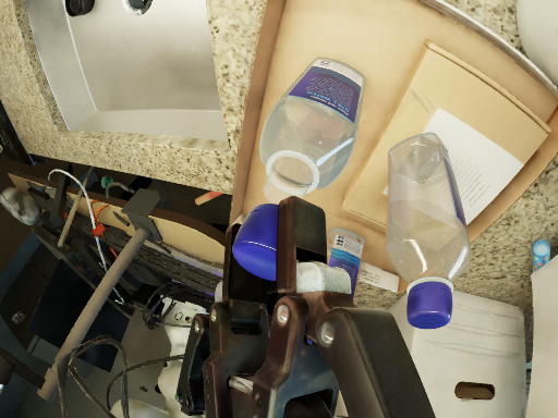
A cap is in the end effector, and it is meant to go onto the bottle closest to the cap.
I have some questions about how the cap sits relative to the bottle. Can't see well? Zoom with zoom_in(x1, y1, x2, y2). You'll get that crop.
zoom_in(200, 140, 370, 310)
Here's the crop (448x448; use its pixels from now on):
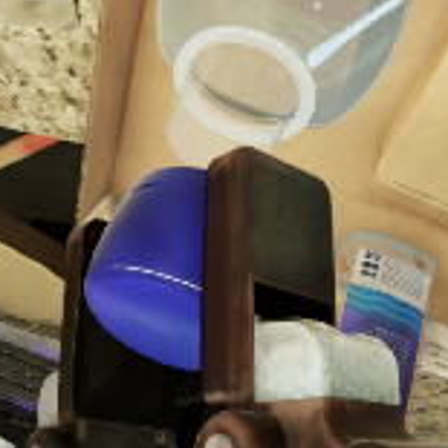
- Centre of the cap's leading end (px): (209, 225)
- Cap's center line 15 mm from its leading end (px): (179, 292)
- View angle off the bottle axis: 47 degrees
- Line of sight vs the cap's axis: 54 degrees
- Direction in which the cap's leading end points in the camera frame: [0.32, -0.70, 0.64]
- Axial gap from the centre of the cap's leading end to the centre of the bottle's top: 26.0 mm
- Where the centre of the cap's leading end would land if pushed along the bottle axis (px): (250, 130)

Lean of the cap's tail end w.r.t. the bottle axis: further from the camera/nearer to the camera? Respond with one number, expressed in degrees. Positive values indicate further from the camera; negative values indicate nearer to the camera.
1

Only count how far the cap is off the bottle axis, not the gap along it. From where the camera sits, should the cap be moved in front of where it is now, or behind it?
behind

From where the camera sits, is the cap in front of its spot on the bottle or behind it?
in front
